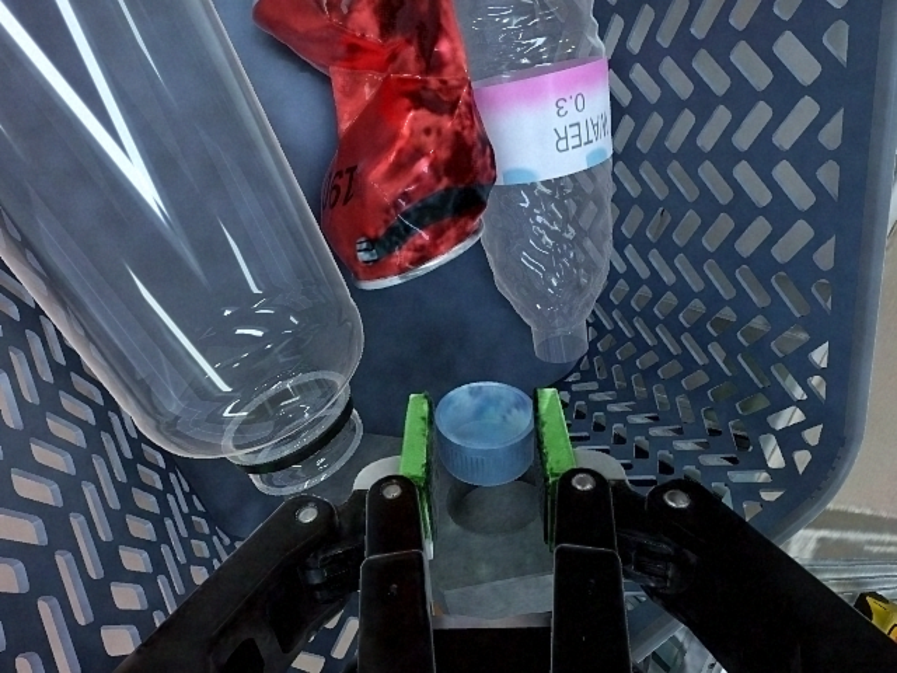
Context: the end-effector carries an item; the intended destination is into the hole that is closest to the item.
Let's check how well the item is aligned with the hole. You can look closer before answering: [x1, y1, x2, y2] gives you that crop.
[350, 340, 600, 590]
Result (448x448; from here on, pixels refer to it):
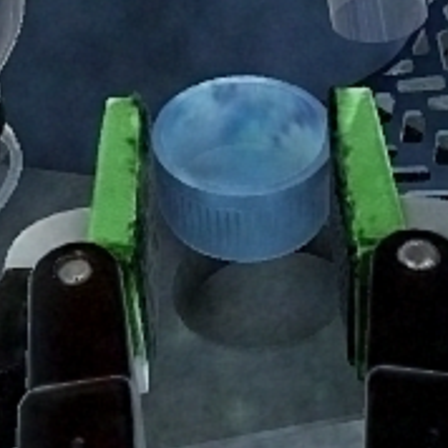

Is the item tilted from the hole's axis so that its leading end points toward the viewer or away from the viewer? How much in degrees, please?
away, 7.8°

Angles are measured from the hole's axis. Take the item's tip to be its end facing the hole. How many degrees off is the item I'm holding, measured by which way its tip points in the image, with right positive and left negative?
-7.7°

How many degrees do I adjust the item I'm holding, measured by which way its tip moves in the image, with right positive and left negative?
7.7°

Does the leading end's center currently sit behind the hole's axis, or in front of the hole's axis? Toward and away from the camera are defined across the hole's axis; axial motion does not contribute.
in front
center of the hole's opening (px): (263, 276)
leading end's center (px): (245, 201)
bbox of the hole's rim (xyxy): [172, 214, 358, 349]
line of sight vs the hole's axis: 47.7°
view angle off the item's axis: 44.8°
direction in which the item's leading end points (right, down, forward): [0.07, 0.84, 0.54]
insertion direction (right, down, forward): [0.21, 0.88, 0.42]
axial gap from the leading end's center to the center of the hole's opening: 20 mm
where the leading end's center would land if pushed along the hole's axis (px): (264, 285)
